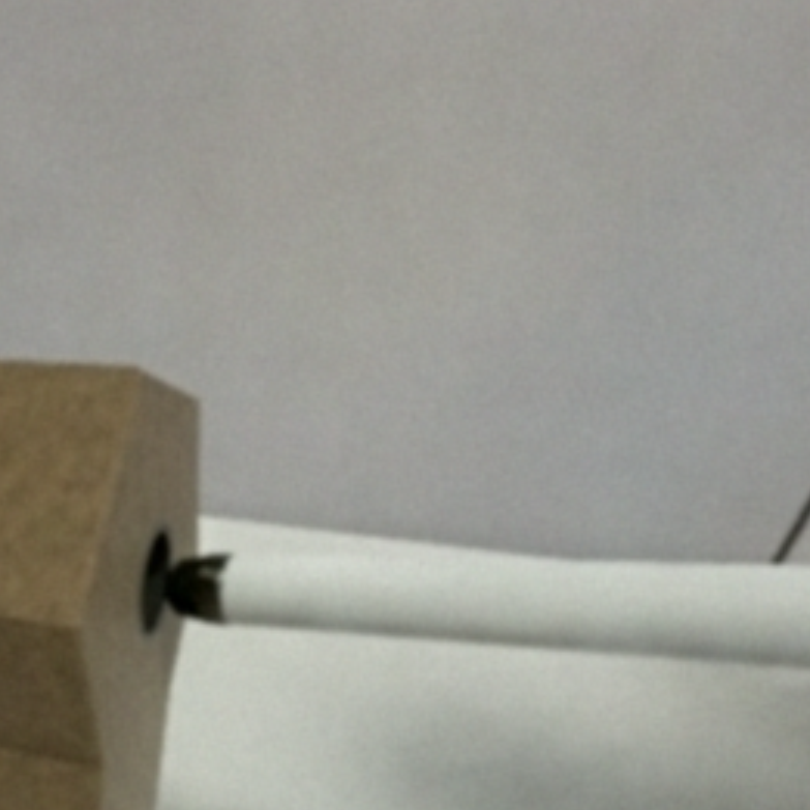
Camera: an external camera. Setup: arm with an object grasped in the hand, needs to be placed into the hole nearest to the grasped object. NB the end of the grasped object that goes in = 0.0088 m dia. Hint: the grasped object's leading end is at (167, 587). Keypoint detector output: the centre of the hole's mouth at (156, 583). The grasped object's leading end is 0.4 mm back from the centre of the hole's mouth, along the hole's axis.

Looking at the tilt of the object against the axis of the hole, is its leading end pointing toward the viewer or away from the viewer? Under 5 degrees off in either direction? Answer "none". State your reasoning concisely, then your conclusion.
If it were straight, the object would be seen about 77° from end-on
It's seen about 64° from end-on
Its rear end leans 77 - 64 = 13° toward the viewer, so its leading end points away from the viewer
Final answer: Away
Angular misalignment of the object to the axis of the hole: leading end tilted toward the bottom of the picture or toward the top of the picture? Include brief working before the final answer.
Leading end at (167, 587)
50 mm back along its center line: (666, 612)
If it were straight, that would be at (620, 651)
The difference has a component of 41.8 px toward the top of the picture
At about 10.39 px/mm, that's 41.8 / 10.39 = 4.0 mm
Its rear end leans asin(4.0 / 50) = 5° that way, so its leading end points toward the bottom of the picture
Final answer: Down
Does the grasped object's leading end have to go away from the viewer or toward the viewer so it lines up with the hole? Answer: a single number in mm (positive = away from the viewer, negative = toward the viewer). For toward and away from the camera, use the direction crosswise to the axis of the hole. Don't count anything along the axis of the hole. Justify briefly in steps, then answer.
Leading end at (167, 587), hole at (156, 583)
Gap along the axis ≈ 0.4 mm
Pushed straight in, it lands at (164, 586)
Its miss has a component of 8.4 px away from the viewer
Scale that way ≈ 1.92 px/mm
Offset = 8.4 / 1.92 = 4.4 mm
Final answer: -4.4
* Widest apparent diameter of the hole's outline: 105 px
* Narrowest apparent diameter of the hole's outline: 26 px
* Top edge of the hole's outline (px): (164, 530)
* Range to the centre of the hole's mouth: 8.1 cm
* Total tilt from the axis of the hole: 14 degrees
